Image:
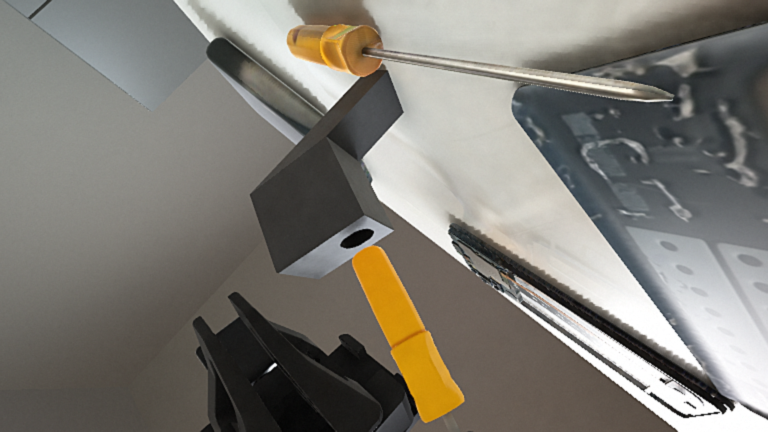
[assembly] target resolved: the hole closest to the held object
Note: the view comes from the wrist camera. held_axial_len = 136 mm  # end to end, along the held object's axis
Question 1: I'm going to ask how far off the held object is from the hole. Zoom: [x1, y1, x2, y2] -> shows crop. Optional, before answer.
[290, 150, 470, 330]
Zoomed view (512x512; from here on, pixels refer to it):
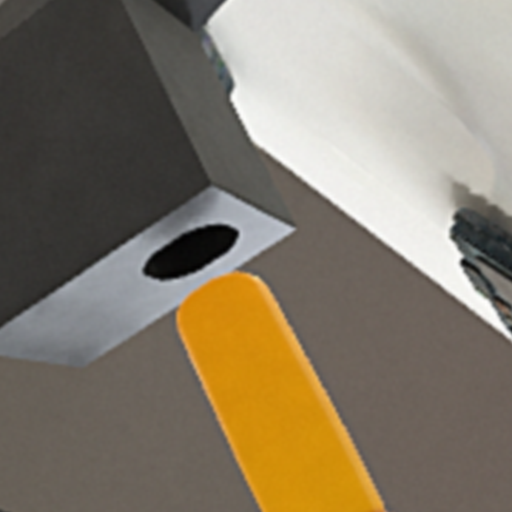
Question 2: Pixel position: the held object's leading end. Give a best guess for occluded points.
(213, 290)
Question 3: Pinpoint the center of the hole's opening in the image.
(191, 252)
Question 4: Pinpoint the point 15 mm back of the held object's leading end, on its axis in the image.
(272, 406)
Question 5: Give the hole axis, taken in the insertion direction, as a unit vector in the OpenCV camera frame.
[-0.42, -0.81, 0.41]
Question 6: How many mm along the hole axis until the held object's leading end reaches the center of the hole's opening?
7 mm
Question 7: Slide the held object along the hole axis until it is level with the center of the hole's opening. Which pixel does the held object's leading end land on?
(188, 237)
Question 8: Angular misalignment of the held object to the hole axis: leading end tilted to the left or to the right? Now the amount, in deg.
1.5° left
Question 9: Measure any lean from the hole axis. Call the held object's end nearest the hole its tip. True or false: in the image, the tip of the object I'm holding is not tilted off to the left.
False
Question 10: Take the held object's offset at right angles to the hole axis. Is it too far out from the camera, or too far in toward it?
Too far in toward the camera, 5 mm.
